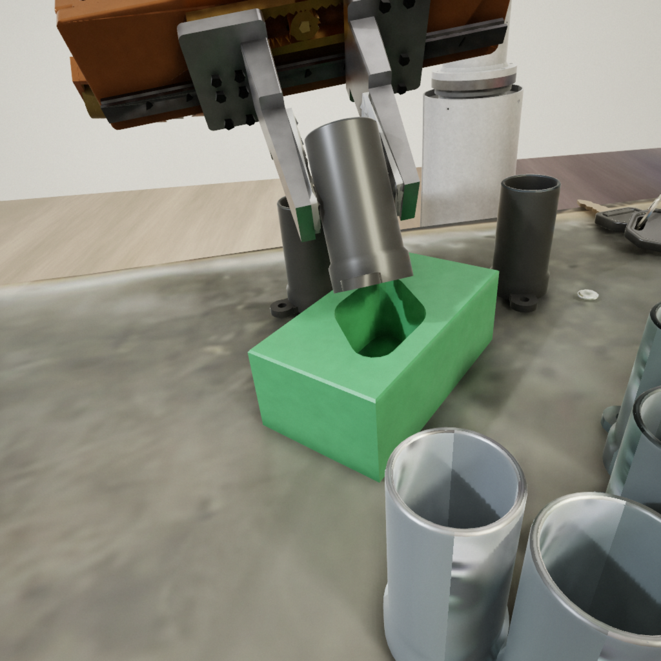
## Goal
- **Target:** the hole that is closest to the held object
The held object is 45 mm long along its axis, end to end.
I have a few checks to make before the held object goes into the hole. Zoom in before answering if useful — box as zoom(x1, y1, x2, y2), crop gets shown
zoom(170, 60, 560, 450)
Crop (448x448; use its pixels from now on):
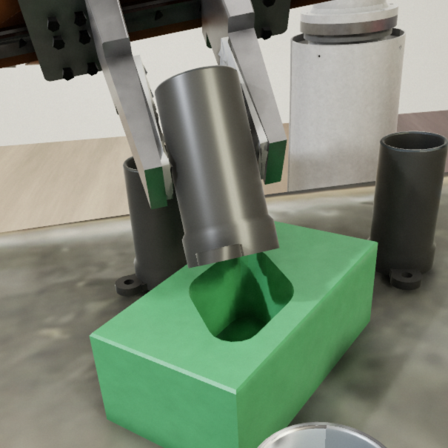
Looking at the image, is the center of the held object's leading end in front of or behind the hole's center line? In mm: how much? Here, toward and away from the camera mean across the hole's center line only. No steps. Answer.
In front, 1 mm
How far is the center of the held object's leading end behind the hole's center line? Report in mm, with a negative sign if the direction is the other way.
-1
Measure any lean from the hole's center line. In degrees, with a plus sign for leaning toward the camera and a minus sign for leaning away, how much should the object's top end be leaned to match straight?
+27°
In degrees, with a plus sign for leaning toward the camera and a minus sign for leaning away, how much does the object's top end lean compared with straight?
-27°
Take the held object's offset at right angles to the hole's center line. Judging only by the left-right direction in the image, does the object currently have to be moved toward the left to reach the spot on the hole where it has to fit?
No
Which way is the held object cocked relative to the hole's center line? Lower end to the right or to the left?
Right
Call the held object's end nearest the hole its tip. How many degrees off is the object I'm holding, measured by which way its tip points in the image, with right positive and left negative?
10°
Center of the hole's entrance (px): [240, 289]
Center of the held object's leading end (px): [233, 258]
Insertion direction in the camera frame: [0.09, 0.84, 0.54]
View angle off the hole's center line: 59°
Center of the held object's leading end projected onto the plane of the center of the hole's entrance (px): [235, 290]
